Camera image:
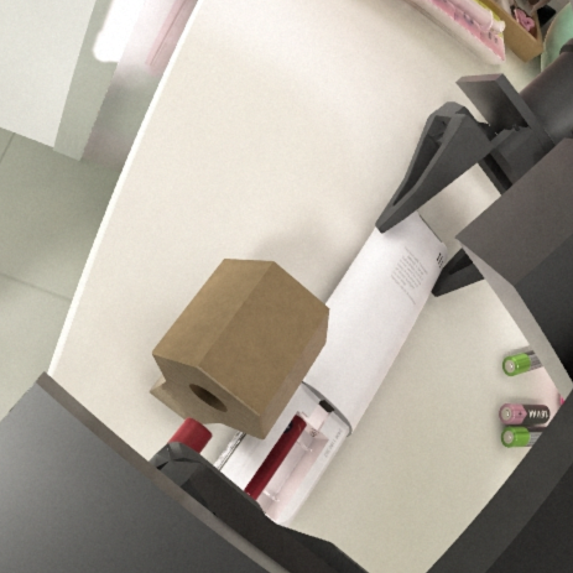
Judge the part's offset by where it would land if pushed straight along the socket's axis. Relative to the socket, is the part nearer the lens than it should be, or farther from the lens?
Nearer
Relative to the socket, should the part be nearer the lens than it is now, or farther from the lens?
Farther
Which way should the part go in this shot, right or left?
It should go left.
